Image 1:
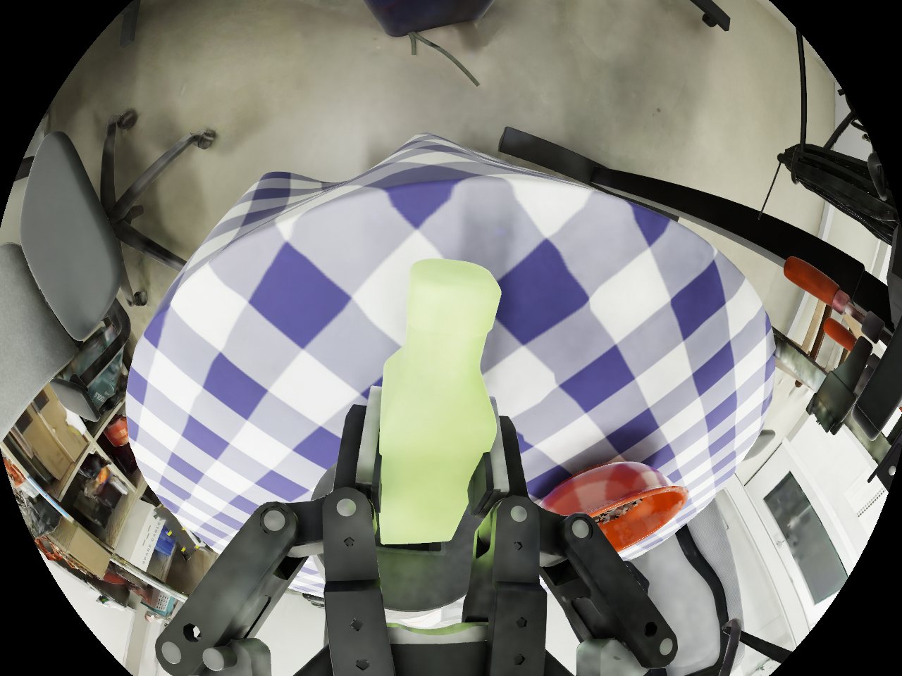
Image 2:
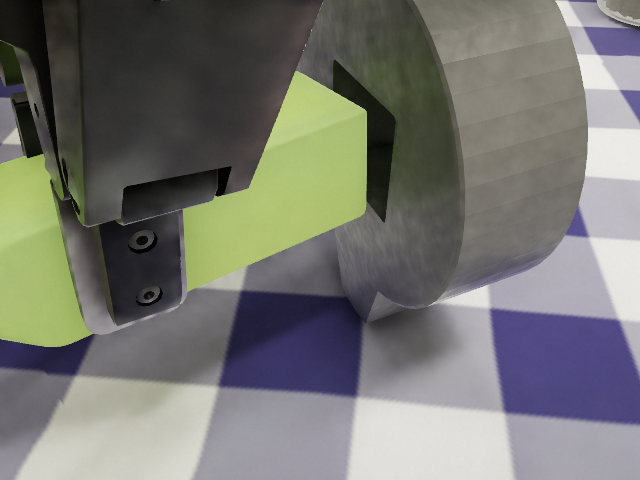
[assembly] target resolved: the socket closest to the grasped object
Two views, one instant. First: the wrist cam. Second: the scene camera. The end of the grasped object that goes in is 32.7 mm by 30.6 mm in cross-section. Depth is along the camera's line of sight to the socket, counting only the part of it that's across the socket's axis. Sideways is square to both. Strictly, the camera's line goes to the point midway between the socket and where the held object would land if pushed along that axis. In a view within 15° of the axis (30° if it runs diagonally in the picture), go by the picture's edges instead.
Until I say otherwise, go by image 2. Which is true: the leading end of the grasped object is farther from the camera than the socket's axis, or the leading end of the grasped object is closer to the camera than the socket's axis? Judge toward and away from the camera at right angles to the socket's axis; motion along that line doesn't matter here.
farther

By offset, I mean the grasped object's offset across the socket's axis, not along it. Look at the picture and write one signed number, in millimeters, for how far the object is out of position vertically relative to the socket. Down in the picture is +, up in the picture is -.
-2 mm

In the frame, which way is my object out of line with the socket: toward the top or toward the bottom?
top

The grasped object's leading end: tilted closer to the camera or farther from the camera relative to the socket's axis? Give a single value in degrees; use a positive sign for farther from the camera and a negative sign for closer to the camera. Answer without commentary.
7

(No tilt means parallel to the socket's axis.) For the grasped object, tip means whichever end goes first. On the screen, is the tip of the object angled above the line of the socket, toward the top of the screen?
Yes

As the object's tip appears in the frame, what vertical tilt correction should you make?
Tip tilted down

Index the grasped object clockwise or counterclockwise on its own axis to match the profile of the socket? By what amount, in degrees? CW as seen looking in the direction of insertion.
5 degrees clockwise

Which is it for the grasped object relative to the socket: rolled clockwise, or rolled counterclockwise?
counterclockwise

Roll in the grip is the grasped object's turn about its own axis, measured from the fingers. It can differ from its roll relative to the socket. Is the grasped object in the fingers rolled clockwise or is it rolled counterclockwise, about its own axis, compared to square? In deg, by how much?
6 degrees counterclockwise
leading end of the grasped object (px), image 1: (412, 516)
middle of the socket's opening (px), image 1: (406, 519)
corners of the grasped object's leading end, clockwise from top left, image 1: (379, 491), (440, 490), (449, 542), (382, 545)
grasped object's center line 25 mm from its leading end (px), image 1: (417, 492)
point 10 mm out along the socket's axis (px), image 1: (410, 511)
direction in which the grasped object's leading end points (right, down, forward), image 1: [-0.16, 0.84, 0.52]
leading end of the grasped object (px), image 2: (336, 139)
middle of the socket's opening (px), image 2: (359, 140)
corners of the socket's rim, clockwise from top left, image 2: (332, 55), (395, 118), (386, 225), (332, 157)
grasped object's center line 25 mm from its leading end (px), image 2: (253, 170)
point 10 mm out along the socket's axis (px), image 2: (325, 149)
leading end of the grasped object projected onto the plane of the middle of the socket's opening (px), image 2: (356, 134)
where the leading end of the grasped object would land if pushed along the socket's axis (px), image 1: (410, 521)

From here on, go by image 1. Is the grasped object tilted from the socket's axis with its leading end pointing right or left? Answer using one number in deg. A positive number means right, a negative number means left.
8
